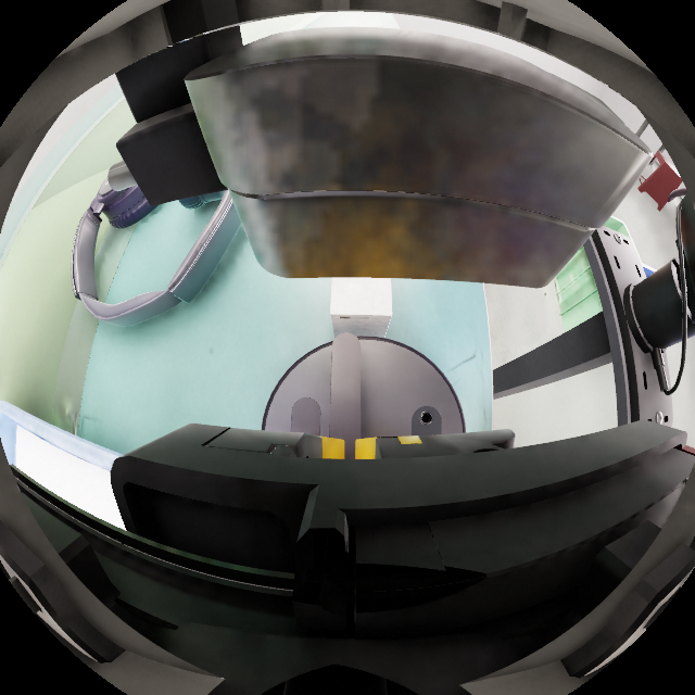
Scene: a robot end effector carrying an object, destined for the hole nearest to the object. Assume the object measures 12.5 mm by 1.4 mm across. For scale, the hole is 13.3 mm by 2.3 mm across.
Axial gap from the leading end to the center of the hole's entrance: 7.4 mm

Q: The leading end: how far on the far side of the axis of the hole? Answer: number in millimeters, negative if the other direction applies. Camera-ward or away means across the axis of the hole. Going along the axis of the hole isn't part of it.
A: 0.3
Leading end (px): (346, 333)
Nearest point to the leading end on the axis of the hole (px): (354, 333)
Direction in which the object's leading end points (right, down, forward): [0.01, -0.93, 0.37]

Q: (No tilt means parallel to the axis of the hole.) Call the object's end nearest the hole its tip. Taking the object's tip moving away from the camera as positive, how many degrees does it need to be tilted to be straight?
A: -5°

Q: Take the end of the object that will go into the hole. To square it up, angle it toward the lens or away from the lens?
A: Toward the lens
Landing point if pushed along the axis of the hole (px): (346, 317)
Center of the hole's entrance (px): (354, 317)

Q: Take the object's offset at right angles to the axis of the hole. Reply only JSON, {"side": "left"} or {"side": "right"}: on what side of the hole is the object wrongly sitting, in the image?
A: {"side": "left"}

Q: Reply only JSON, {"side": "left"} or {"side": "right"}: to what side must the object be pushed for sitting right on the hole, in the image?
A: {"side": "right"}
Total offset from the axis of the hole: 3.4 mm
